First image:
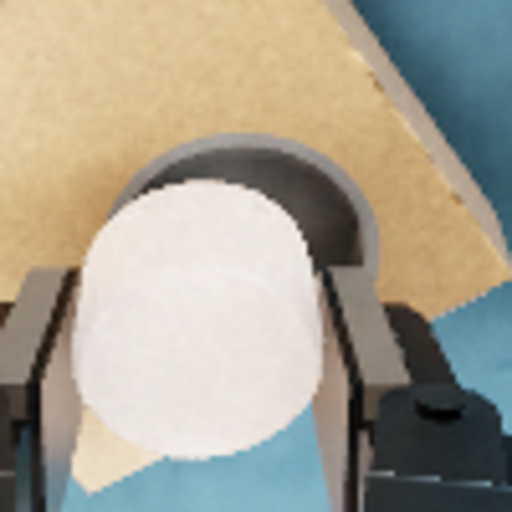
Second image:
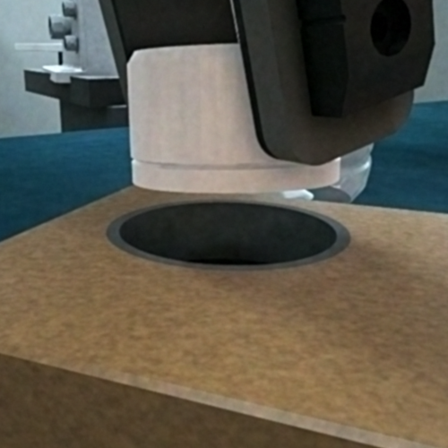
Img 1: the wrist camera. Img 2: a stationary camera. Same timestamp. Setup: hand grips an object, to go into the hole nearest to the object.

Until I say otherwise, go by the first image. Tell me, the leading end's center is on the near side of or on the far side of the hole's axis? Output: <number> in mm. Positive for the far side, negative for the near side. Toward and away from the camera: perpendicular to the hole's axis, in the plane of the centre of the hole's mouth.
-2.3
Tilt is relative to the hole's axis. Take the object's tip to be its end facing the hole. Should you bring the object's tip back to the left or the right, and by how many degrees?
The right, 4°
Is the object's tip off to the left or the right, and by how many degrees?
The left, 4°
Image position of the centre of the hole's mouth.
x=240, y=254
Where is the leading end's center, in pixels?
x=197, y=276
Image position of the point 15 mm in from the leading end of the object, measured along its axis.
x=197, y=342
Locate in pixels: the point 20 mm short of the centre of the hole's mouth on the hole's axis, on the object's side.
x=235, y=337
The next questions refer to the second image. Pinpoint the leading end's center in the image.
x=234, y=181
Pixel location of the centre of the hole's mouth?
x=226, y=228
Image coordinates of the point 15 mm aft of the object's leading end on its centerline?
x=233, y=84
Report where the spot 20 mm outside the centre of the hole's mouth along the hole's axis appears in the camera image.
x=229, y=113
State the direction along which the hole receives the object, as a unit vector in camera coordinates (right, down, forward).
[0.00, 0.95, 0.32]
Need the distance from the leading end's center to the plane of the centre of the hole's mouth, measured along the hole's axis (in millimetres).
9.9
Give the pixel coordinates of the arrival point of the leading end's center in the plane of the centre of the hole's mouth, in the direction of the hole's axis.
x=232, y=240
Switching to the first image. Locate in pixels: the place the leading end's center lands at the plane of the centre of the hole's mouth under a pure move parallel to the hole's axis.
x=201, y=238
